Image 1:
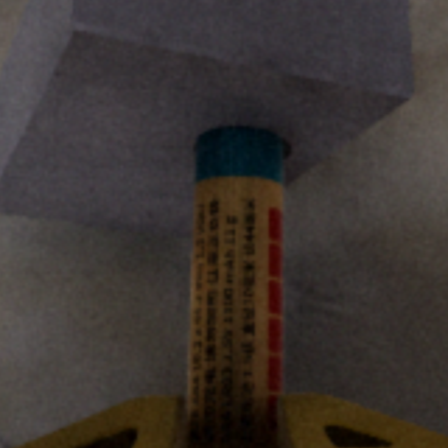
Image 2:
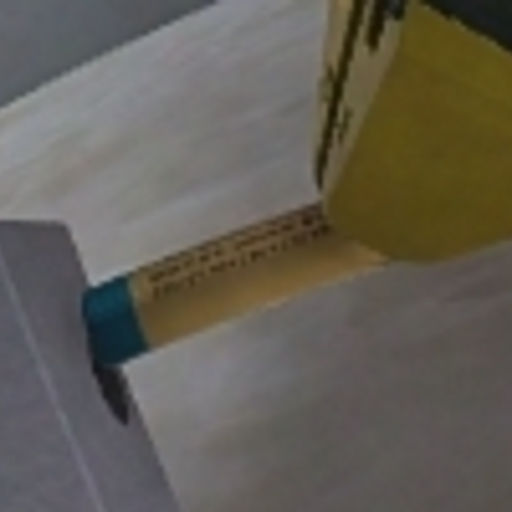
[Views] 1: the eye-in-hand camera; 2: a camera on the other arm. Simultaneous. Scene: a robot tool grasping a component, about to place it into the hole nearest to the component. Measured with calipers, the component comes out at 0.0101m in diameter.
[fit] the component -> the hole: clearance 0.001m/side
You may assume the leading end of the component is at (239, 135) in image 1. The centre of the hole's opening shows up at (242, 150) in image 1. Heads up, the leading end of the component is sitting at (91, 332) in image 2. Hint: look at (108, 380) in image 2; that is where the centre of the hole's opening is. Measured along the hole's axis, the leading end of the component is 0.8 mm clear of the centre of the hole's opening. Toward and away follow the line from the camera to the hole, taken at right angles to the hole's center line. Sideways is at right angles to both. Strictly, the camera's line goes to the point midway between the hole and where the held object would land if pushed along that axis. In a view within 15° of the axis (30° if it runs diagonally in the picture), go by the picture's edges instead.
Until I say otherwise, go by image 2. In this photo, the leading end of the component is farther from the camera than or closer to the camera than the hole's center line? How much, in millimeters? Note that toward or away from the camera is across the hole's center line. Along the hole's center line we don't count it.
closer, 2.7 mm

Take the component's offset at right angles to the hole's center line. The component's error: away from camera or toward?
Toward the camera.

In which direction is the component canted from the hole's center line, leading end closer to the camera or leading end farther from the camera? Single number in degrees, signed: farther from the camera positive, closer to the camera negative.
-2

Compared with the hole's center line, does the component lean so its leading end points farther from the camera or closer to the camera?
closer

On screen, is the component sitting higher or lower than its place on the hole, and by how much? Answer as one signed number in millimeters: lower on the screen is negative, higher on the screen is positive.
+6.2 mm
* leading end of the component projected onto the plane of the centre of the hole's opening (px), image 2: (84, 335)
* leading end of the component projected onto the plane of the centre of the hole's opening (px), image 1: (239, 128)

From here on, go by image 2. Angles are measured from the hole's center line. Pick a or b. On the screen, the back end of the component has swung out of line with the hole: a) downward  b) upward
a

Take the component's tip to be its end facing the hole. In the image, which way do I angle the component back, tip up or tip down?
Tip down
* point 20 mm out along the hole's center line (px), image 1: (239, 313)
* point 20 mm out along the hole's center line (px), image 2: (264, 305)
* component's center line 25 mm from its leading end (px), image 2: (297, 252)

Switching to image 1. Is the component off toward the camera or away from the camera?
toward the camera

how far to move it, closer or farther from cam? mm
farther, 6.8 mm
